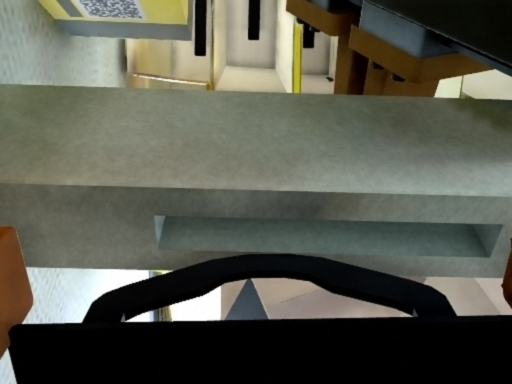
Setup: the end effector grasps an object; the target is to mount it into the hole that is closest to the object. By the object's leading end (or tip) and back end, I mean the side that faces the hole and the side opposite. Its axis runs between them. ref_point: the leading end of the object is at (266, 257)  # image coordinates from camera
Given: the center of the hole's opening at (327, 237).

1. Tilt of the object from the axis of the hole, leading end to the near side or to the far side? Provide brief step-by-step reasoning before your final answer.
If it were straight, the object would be seen about 43° from end-on
It's seen about 30° from end-on
Its back end leans 43 - 30 = 13° to the near side, so its leading end points to the far side
=> far side
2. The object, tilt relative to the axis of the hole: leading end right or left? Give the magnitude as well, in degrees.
1° left
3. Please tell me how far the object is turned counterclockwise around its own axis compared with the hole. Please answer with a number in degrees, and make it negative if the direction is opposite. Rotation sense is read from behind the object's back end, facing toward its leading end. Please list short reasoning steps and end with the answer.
Across its leading end, its midline runs from (212, 258) to (321, 256)
Matched to the hole, that would run from (212, 255) to (321, 259)
So it's rolled about 3° counterclockwise
=> 3
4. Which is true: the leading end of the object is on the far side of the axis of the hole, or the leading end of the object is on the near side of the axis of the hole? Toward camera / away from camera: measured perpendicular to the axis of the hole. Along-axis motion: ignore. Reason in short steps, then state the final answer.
Leading end at (266, 257), hole at (327, 237)
Gap along the axis ≈ 1.2 mm
Pushed straight in, it lands at (266, 252)
Its miss has a component of 9.8 px to the far side
Scale that way ≈ 4.54 px/mm
Offset = 9.8 / 4.54 = 2.2 mm
=> far side
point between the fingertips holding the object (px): (263, 259)
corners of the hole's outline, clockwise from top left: (154, 215), (503, 224), (490, 257), (157, 249)
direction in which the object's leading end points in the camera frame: [0.00, -0.38, 0.92]
